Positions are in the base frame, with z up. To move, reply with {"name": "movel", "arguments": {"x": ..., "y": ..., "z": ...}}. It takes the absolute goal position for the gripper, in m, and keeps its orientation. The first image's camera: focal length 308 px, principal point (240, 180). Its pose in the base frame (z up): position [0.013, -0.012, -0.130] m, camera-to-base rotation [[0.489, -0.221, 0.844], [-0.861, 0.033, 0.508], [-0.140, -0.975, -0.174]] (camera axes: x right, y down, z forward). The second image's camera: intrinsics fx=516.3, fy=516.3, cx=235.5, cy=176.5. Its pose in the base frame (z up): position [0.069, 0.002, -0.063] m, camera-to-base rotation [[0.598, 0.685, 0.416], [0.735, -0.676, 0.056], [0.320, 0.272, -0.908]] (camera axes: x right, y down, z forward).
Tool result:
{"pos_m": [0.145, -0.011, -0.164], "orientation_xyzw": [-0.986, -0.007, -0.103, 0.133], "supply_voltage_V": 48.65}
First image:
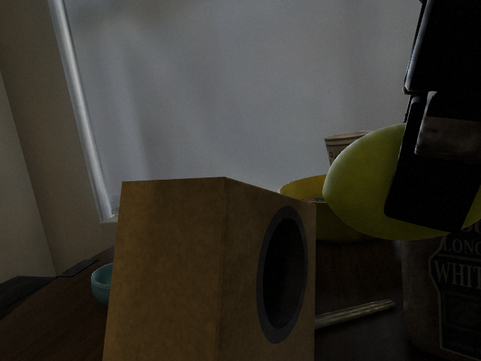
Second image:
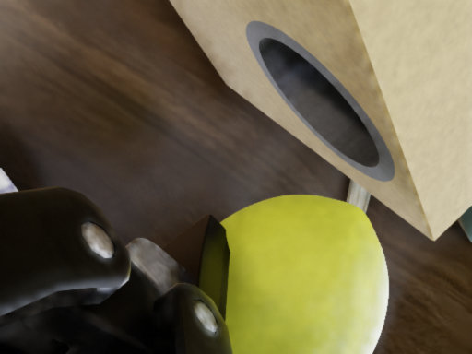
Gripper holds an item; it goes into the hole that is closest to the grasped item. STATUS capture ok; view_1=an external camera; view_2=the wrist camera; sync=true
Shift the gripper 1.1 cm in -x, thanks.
{"name": "movel", "arguments": {"x": 0.134, "y": -0.011, "z": -0.164}}

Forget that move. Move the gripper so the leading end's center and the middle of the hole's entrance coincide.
{"name": "movel", "arguments": {"x": 0.131, "y": 0.005, "z": -0.196}}
